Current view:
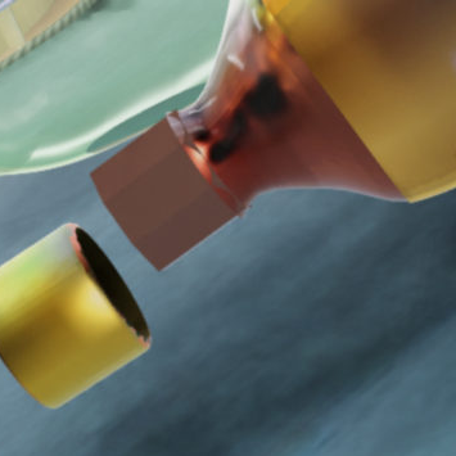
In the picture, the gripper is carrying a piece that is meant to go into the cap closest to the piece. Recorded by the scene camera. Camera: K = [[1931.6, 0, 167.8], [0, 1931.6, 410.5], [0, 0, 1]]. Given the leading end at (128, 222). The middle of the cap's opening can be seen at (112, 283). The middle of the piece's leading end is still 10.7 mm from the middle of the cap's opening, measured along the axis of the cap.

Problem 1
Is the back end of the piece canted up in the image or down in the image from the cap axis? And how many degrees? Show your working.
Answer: Leading end at (128, 222)
50 mm back along its center line: (317, 83)
If it were straight, that would be at (324, 93)
The difference has a component of 12.5 px up in the image
At about 4.76 px/mm, that's 12.5 / 4.76 = 2.6 mm
Its back end leans asin(2.6 / 50) = 3° that way, so its leading end points down in the image
Answer: 3° up
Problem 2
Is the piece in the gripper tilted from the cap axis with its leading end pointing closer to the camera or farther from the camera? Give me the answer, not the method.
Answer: farther
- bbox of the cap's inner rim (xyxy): [75, 227, 149, 338]
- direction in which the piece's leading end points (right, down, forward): [-0.80, 0.57, 0.20]
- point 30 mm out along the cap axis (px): (227, 208)
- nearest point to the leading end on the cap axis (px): (153, 256)
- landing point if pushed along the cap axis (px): (87, 248)
